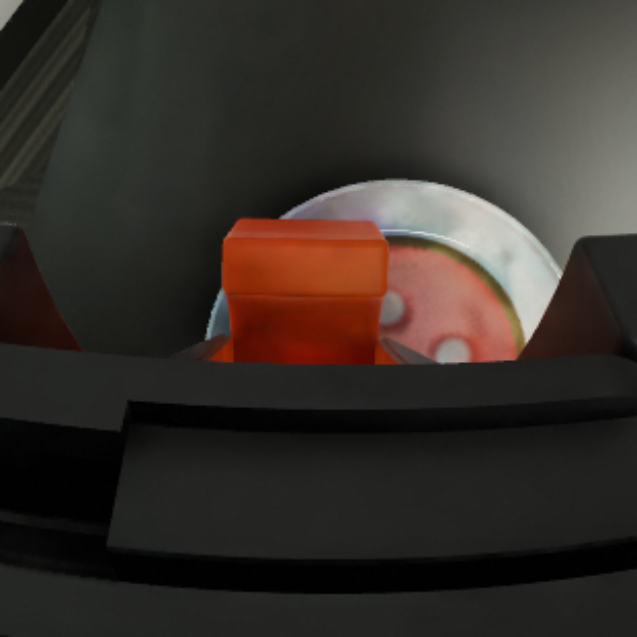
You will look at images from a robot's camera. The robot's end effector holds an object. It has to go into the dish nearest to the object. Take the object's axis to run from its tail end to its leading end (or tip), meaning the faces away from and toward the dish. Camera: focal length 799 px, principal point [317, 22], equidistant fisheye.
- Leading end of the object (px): [304, 354]
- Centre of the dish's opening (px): [394, 371]
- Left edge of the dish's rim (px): [209, 367]
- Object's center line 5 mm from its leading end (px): [304, 361]
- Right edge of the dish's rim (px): [579, 363]
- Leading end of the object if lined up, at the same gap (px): [393, 376]
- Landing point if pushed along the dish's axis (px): [308, 350]
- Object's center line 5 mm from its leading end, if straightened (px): [301, 358]
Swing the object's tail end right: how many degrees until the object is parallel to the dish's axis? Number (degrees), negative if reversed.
-7
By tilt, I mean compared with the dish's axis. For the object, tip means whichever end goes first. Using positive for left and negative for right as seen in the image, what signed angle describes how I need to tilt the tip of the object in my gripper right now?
-7°
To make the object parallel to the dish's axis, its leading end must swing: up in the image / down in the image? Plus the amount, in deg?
Down, 9 deg
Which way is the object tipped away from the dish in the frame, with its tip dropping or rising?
rising
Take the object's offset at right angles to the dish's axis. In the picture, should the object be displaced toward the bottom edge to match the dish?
Yes
